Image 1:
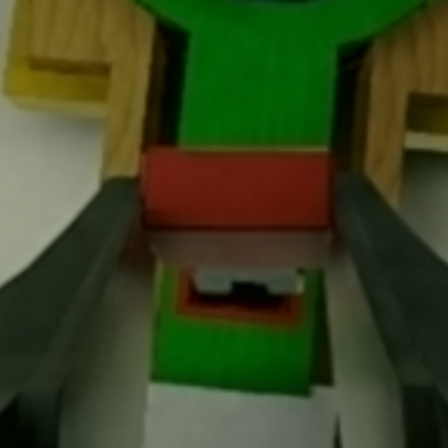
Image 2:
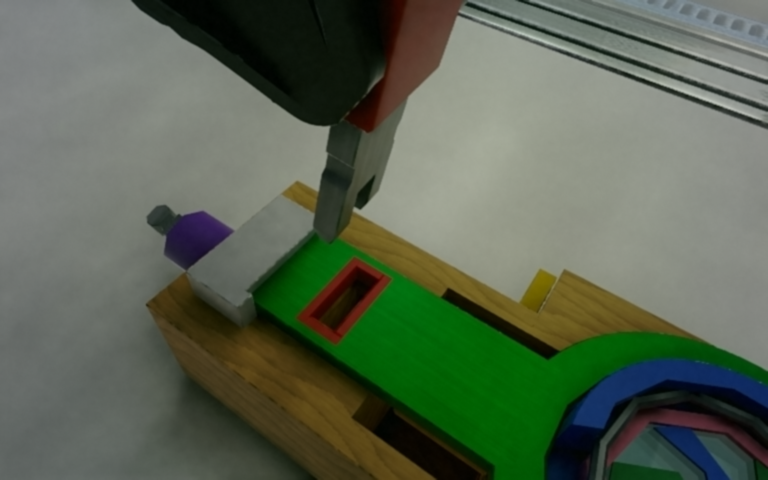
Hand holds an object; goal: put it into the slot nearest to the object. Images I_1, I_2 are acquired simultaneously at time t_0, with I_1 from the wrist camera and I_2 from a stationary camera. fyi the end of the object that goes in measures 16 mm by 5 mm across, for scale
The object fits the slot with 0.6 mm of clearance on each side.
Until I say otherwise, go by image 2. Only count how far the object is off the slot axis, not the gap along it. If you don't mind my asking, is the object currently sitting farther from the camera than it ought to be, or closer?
closer
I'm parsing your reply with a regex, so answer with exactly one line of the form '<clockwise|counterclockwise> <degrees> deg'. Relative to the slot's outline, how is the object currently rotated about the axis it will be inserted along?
counterclockwise 5 deg
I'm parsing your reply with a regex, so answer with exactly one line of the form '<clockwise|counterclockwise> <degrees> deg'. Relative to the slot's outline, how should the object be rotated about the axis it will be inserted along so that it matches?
clockwise 5 deg
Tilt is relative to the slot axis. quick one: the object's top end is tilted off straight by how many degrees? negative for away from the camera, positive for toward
+3°
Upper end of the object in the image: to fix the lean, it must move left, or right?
left
